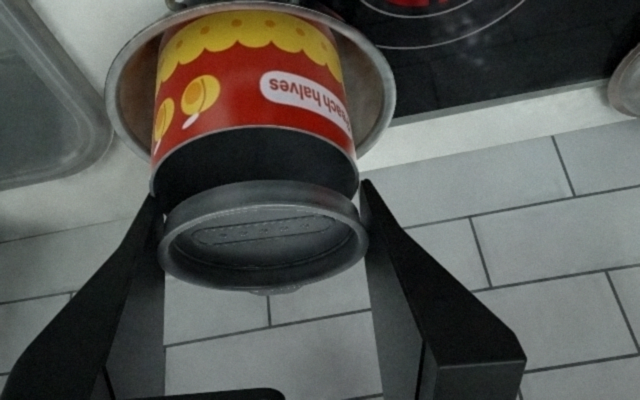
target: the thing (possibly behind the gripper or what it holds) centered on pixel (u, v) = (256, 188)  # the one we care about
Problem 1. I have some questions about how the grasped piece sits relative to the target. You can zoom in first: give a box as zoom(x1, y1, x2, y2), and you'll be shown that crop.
zoom(50, 20, 430, 400)
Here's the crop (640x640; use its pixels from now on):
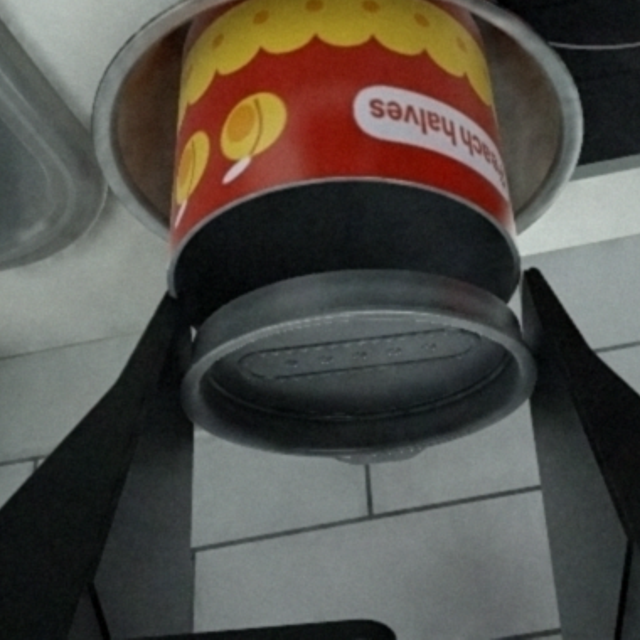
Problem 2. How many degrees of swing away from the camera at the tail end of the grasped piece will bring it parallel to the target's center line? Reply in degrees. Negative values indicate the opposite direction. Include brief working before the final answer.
If it were straight, the grasped piece would be seen about 61° from end-on
It's seen about 64° from end-on
Its tail end leans 64 - 61 = 3° further from the camera, so its leading end points nearer to the camera
Final answer: -3
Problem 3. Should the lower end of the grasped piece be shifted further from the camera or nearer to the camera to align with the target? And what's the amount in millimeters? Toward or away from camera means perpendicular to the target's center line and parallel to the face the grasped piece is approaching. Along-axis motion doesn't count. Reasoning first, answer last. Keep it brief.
Leading end at (359, 347), target at (348, 284)
Gap along the axis ≈ 9.0 mm
Pushed straight in, it lands at (356, 307)
Its miss has a component of 23.5 px further from the camera
Scale that way ≈ 2.83 px/mm
Offset = 23.5 / 2.83 = 8.3 mm
Final answer: Nearer, 8.3 mm
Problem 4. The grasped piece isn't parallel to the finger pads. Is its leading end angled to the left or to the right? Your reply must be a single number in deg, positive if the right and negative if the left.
0
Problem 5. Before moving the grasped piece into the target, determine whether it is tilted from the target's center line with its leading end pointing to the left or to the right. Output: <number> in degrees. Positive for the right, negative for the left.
0
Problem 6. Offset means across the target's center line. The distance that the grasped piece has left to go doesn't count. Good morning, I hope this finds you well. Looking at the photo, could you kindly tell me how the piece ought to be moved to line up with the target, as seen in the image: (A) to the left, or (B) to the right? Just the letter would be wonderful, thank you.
A
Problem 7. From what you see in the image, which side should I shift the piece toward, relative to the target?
The left
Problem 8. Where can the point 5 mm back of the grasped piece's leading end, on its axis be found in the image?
(360, 372)
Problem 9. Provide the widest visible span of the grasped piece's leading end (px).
330 px
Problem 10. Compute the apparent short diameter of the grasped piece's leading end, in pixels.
144 px
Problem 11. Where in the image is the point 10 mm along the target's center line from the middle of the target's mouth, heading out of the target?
(351, 330)
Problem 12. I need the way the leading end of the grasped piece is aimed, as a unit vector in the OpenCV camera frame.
[-0.10, -0.88, 0.47]
